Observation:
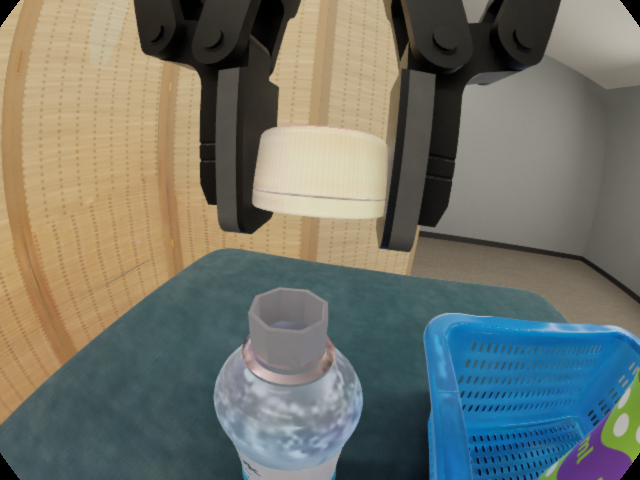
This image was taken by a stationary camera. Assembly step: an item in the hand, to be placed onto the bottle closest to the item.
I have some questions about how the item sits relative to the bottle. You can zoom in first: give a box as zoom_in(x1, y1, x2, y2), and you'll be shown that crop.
zoom_in(180, 20, 560, 400)
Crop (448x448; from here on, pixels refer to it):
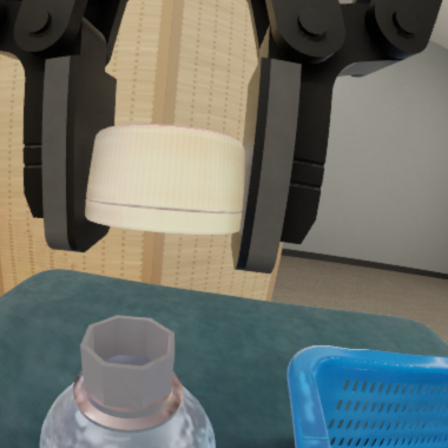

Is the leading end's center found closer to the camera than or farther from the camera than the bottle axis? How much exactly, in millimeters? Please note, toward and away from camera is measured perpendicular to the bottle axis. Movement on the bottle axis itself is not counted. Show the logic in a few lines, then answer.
Leading end at (163, 220), bottle at (129, 339)
Gap along the axis ≈ 33.4 mm
Pushed straight on, it lands at (153, 356)
Its miss has a component of 16.2 px closer to the camera
Scale that way ≈ 2.31 px/mm
Offset = 16.2 / 2.31 = 7.0 mm
Answer: closer, 7.0 mm

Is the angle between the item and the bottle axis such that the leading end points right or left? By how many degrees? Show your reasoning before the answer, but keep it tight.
Leading end at (163, 220)
10 mm back along its center line: (167, 170)
If it were straight, that would be at (167, 170)
The difference has a component of 0.4 px right
At about 5.13 px/mm, that's 0.4 / 5.13 = 0.1 mm
Its rear end leans asin(0.1 / 10) = 1° that way, so its leading end points left
Answer: left, 1°

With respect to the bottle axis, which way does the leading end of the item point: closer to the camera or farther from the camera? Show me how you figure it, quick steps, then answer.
If it were straight, the item would be seen about 77° from end-on
It's seen about 83° from end-on
Its rear end leans 83 - 77 = 6° farther from the camera, so its leading end points closer to the camera
Answer: closer

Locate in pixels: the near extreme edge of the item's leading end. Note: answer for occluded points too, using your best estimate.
(167, 233)

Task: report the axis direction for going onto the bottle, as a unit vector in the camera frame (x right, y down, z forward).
[-0.08, 0.94, 0.34]

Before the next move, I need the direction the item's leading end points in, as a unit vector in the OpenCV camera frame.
[-0.08, 0.97, 0.24]

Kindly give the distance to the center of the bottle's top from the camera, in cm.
8.3 cm

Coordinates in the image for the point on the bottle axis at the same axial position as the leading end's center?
(134, 212)
